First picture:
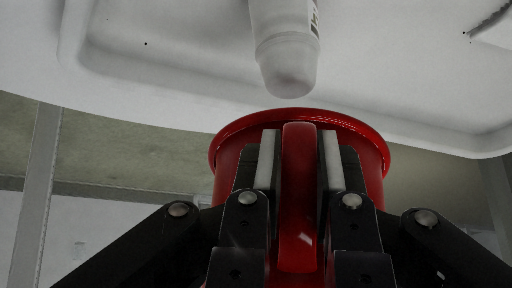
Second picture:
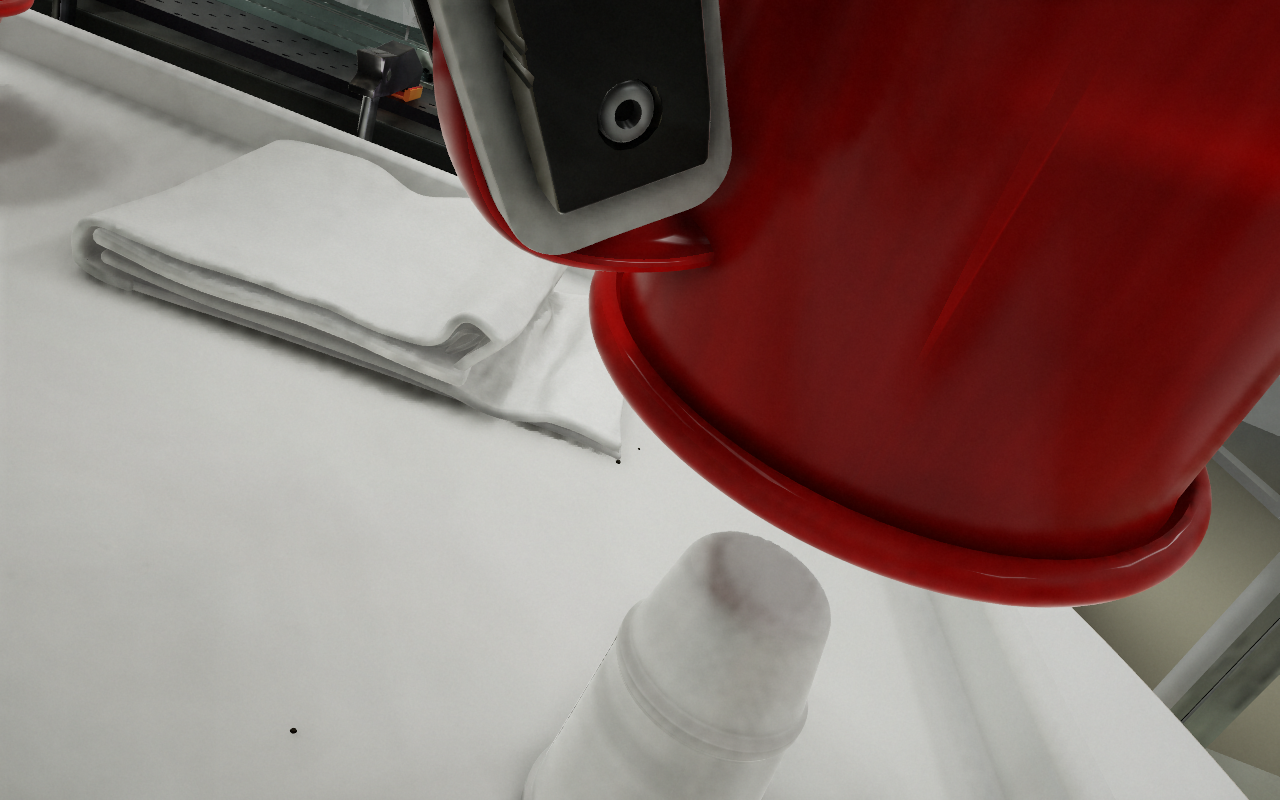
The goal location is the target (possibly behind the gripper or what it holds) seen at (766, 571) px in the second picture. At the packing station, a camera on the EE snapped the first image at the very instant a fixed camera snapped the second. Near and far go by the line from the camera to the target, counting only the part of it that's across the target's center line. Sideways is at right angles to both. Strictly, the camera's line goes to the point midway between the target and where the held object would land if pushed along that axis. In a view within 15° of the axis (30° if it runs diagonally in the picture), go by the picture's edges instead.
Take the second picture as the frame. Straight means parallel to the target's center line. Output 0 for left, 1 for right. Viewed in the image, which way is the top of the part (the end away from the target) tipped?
0
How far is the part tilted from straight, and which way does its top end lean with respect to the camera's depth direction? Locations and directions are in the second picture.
12 degrees, top end toward the camera
